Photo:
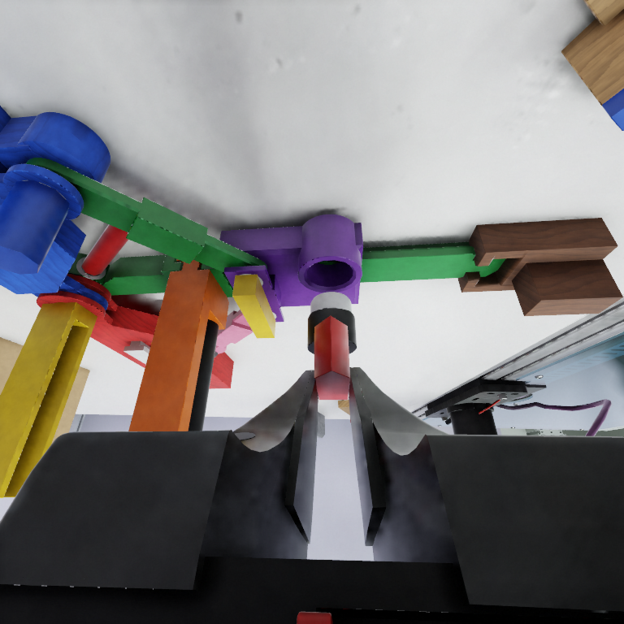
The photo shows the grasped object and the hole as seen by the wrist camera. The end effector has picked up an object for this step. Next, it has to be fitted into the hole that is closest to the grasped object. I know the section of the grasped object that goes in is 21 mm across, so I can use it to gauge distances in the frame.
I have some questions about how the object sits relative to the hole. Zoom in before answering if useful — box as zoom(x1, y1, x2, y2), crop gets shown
zoom(240, 240, 430, 430)
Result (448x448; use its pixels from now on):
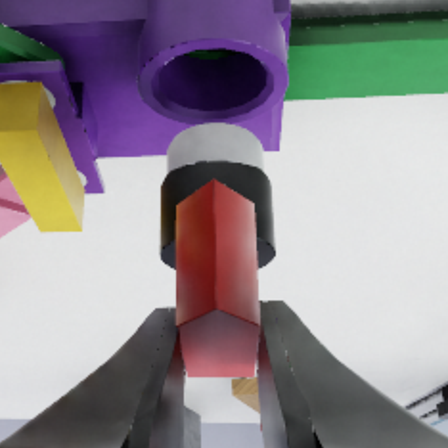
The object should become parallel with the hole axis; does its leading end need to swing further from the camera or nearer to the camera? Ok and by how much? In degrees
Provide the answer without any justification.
0°
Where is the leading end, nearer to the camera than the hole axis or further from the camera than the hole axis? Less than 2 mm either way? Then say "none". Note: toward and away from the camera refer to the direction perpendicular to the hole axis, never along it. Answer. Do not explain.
further
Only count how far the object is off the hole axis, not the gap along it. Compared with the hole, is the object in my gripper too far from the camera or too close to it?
It's too far from the camera.
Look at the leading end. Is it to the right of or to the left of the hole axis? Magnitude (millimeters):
right, 0.1 mm
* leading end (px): (214, 144)
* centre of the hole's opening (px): (212, 86)
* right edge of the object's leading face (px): (261, 143)
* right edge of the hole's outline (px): (272, 84)
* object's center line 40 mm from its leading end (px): (219, 321)
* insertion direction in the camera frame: [0.00, -0.88, 0.48]
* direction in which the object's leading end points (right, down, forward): [0.01, -0.88, 0.47]
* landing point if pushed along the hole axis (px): (213, 95)
